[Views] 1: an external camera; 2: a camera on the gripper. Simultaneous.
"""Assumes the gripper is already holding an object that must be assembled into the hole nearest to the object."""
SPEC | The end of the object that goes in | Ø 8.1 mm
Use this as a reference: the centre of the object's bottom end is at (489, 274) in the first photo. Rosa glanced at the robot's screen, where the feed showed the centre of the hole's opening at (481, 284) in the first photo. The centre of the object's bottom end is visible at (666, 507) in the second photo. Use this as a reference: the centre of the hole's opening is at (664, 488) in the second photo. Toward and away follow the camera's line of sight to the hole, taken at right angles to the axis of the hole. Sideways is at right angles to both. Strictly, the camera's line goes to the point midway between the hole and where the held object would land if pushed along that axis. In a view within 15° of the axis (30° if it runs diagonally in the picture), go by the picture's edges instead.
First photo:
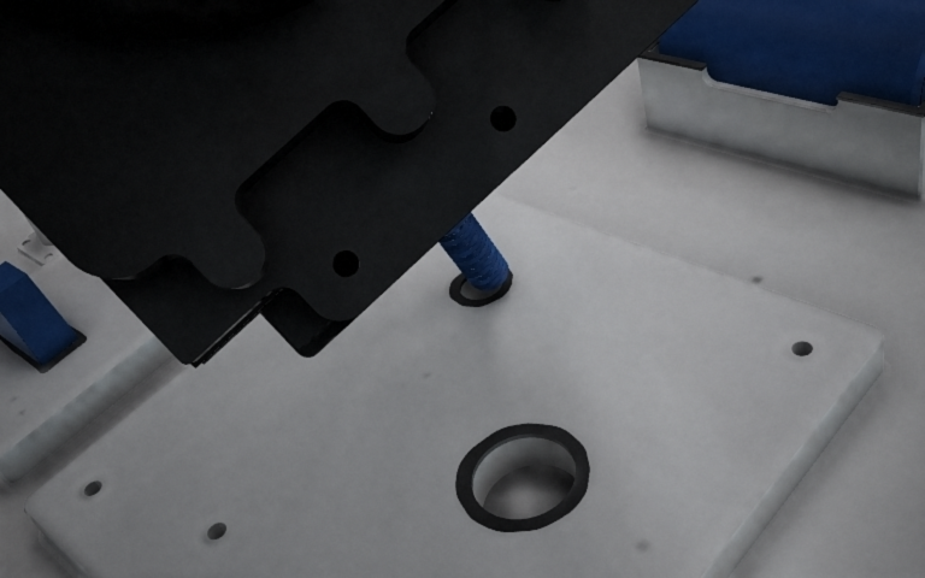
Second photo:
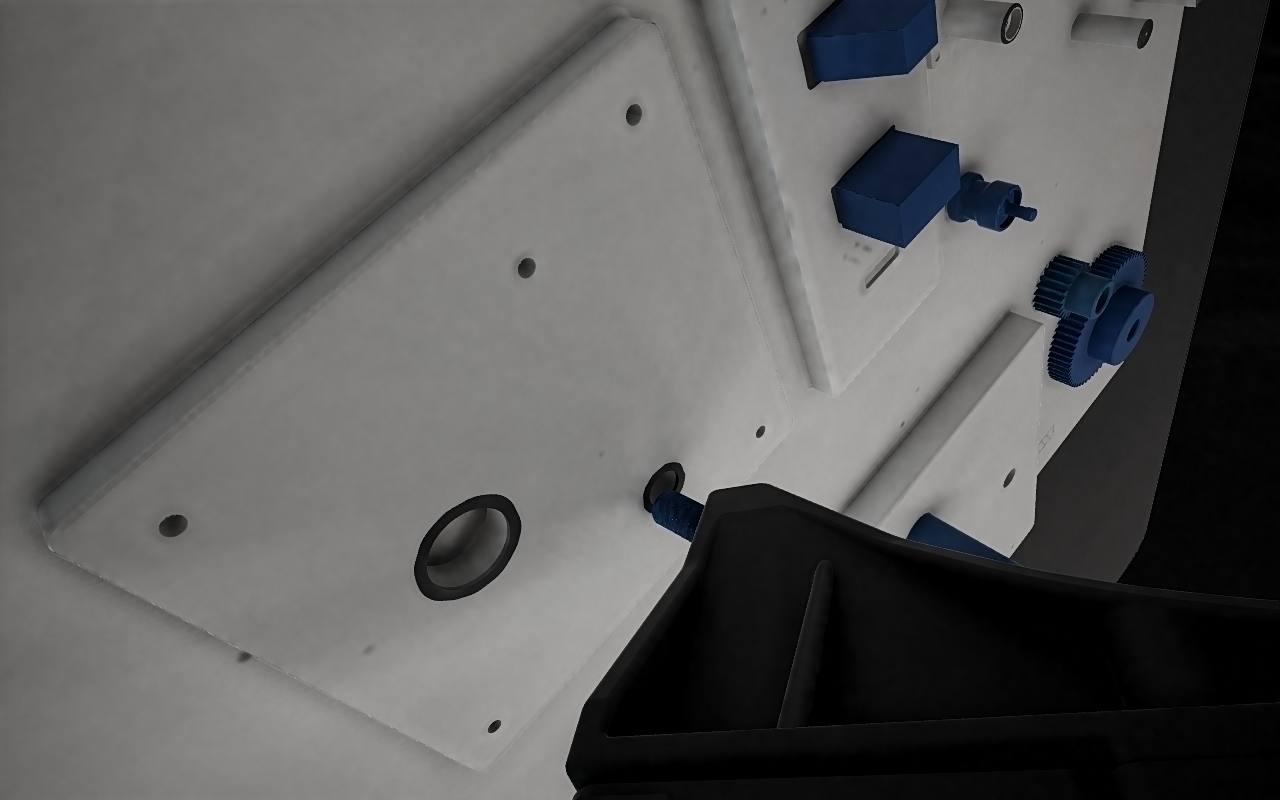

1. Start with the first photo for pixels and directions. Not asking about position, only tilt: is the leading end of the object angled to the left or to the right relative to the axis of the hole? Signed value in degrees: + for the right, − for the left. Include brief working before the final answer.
Leading end at (489, 274)
10 mm back along its center line: (467, 244)
If it were straight, that would be at (478, 235)
The difference has a component of 13.3 px to the left
At about 5.34 px/mm, that's 13.3 / 5.34 = 2.5 mm
Its rear end leans asin(2.5 / 10) = 14° that way, so its leading end points to the right
Final answer: 14

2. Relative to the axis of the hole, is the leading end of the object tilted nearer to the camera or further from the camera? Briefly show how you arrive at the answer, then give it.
Leading end at (489, 274)
10 mm back along its center line: (467, 244)
If it were straight, that would be at (478, 235)
The difference has a component of 4.3 px nearer to the camera
At about 3.22 px/mm, that's 4.3 / 3.22 = 1.3 mm
Its rear end leans asin(1.3 / 10) = 7° that way, so its leading end points further from the camera
Final answer: Further

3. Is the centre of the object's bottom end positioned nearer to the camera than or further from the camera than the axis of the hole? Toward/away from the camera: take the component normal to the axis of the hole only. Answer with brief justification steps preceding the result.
The first photo: leading end at (489, 274), hole at (481, 284)
The second photo: leading end at (666, 507), hole at (664, 488)
Let g be the gap along the axis, d the offset away from the first photo's camera, and s the offset to the right in the first photo
s ≈ 2.2 mm
In the first photo it looks 1.3 mm out along the axis: 0.77 g + 0.64 d = 1.3
In the second photo it looks 3.1 mm across the axis (down is positive): -0.63 d + 0.78 s = 3.1
Solving: g = 3.5 mm, d = -2.2 mm
Final answer: Nearer

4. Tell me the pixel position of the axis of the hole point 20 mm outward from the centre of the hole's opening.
(456, 204)

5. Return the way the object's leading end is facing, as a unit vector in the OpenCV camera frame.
[0.44, 0.55, 0.71]

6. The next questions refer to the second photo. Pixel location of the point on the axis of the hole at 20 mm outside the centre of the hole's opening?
(730, 534)

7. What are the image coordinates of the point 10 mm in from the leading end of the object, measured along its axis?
(695, 521)

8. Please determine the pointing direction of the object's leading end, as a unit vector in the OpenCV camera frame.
[-0.57, -0.19, 0.80]

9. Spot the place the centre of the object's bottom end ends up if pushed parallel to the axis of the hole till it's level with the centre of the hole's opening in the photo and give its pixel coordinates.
(655, 499)

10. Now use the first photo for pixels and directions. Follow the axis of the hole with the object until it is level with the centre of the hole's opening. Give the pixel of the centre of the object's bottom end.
(493, 288)
